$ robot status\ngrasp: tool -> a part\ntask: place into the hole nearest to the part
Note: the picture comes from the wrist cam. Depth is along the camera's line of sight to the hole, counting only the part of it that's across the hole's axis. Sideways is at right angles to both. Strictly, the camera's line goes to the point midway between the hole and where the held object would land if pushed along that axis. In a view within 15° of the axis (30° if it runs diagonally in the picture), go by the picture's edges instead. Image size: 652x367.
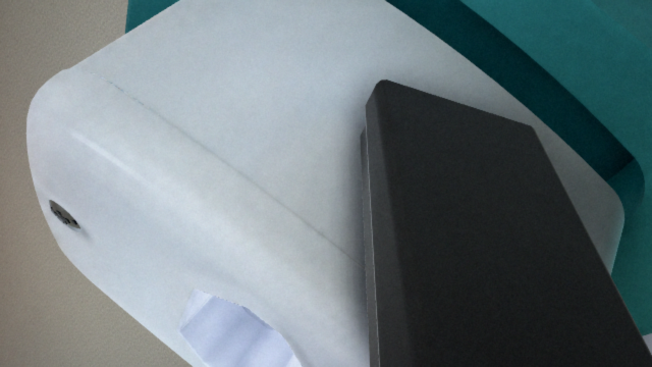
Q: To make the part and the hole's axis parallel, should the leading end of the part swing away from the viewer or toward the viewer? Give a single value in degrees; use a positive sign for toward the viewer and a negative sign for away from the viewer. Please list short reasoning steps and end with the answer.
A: Leading end at [384, 153]
30 mm back along its center line: [300, 266]
If it were straight, that would be at [298, 257]
The difference has a component of 5.9 px away from the viewer
At about 3.02 px/mm, that's 5.9 / 3.02 = 2.0 mm
Its back end leans asin(2.0 / 30) = 4° that way, so its leading end points toward the viewer
Answer: -4
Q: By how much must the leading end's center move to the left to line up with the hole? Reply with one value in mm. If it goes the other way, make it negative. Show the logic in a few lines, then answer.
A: Leading end at [384, 153], hole at [398, 136]
Gap along the axis ≈ 5.4 mm
Pushed straight in, it lands at [396, 138]
Its miss has a component of 0.2 px to the left
Scale that way ≈ 4.98 px/mm
Offset = 0.2 / 4.98 = 0.0 mm
Answer: 0.0
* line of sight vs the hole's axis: 44 deg
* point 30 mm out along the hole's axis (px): [318, 234]
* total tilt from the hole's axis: 4 deg
